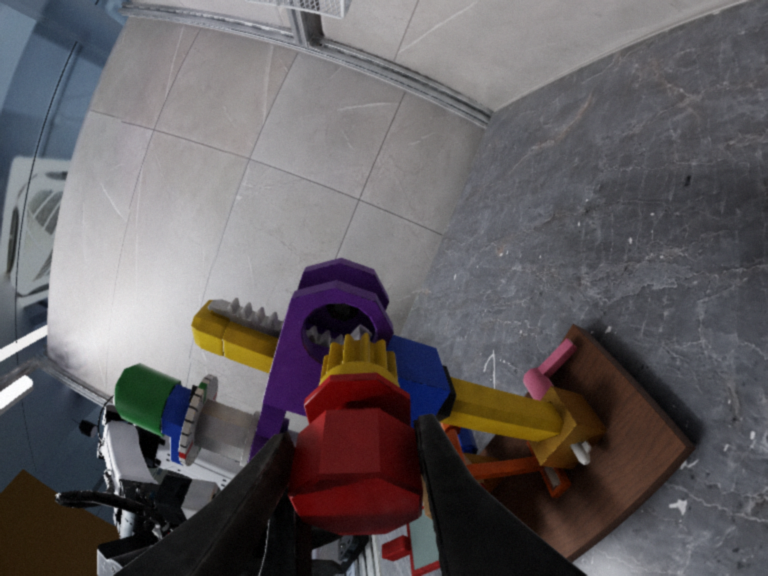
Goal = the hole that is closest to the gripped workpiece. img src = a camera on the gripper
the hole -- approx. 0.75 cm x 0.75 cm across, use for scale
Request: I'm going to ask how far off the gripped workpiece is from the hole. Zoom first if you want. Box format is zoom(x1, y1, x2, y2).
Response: zoom(300, 250, 420, 370)
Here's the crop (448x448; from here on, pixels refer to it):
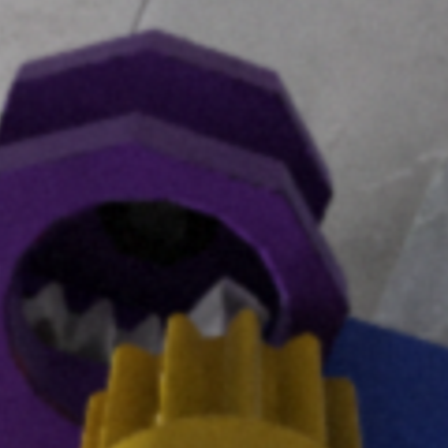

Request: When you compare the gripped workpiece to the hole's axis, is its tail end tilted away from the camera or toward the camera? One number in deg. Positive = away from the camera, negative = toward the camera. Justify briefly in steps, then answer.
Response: Leading end at (227, 298)
20 mm back along its center line: (224, 404)
If it were straight, that would be at (228, 396)
The difference has a component of 7.9 px away from the camera
At about 8.15 px/mm, that's 7.9 / 8.15 = 1.0 mm
Its tail end leans asin(1.0 / 20) = 3° that way, so its leading end points toward the camera
Answer: +3

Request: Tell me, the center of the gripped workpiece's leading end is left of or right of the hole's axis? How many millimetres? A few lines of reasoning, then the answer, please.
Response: Leading end at (227, 298), hole at (160, 208)
Gap along the axis ≈ 13.6 mm
Pushed straight in, it lands at (228, 244)
Its miss has a component of 69.4 px right
Scale that way ≈ 8.16 px/mm
Offset = 69.4 / 8.16 = 8.5 mm
Answer: right, 8.5 mm

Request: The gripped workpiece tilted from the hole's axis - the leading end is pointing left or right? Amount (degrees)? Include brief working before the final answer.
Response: Leading end at (227, 298)
20 mm back along its center line: (224, 404)
If it were straight, that would be at (228, 396)
The difference has a component of 2.9 px left
At about 9.89 px/mm, that's 2.9 / 9.89 = 0.3 mm
Its tail end leans asin(0.3 / 20) = 1° that way, so its leading end points right
Answer: right, 1°

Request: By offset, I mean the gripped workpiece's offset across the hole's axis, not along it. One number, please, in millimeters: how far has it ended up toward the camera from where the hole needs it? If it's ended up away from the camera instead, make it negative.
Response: -4.3 mm

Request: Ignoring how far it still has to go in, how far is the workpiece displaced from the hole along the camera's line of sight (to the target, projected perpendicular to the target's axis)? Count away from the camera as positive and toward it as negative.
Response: +4.3 mm

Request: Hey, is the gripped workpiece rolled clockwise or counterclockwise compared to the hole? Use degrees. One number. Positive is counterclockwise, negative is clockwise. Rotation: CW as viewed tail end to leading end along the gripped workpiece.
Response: -19

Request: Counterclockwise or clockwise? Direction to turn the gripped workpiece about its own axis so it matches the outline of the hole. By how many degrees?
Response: counterclockwise, 19°
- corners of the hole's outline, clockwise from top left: (141, 172), (200, 193), (178, 244), (120, 224)
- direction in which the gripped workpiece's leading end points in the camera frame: [-0.04, -0.43, 0.90]
